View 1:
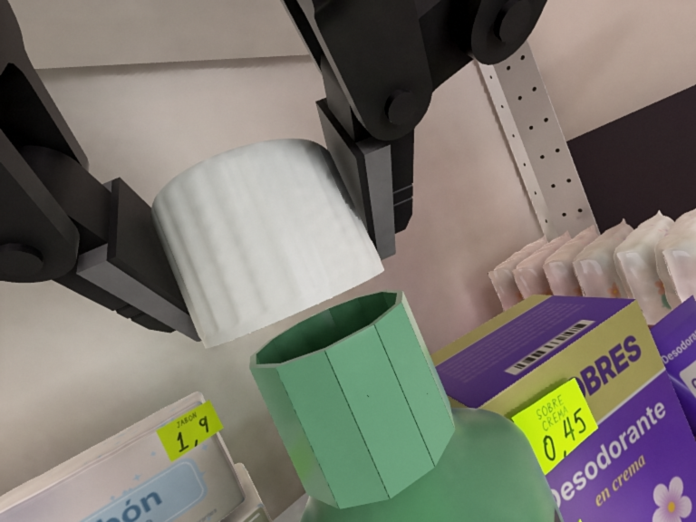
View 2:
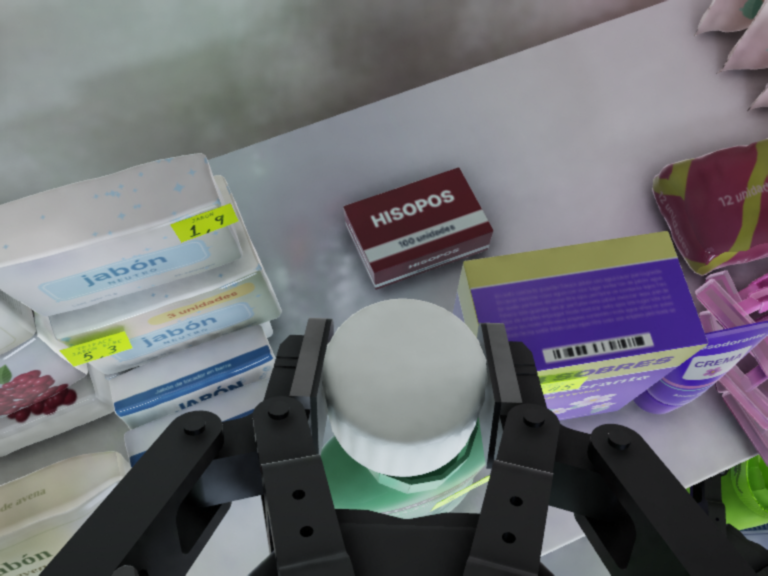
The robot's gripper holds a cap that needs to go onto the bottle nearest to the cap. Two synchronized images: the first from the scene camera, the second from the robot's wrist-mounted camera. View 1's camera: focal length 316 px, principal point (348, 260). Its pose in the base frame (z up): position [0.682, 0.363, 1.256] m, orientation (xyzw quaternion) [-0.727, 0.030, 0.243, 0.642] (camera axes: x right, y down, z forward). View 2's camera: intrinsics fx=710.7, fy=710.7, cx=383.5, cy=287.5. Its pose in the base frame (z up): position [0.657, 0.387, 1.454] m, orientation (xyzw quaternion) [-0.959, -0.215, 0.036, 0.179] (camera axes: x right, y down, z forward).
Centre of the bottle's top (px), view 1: (327, 323)
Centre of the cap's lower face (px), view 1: (299, 307)
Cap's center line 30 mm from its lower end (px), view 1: (249, 190)
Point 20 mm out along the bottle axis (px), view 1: (291, 242)
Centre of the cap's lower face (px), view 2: (401, 406)
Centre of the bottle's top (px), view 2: (415, 421)
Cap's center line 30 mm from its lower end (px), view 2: (405, 373)
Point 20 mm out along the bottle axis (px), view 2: (419, 407)
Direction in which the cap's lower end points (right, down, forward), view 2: [-0.01, 0.43, 0.90]
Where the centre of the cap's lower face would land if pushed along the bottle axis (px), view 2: (401, 410)
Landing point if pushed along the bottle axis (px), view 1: (309, 328)
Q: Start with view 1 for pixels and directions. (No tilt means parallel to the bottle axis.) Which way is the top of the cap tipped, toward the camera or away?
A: away
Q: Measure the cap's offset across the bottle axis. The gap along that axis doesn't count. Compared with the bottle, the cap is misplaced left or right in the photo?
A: Left
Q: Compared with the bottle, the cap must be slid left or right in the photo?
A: Right
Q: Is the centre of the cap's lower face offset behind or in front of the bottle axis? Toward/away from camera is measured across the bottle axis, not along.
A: Behind
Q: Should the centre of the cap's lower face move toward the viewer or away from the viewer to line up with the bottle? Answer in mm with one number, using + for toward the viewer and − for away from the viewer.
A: 4
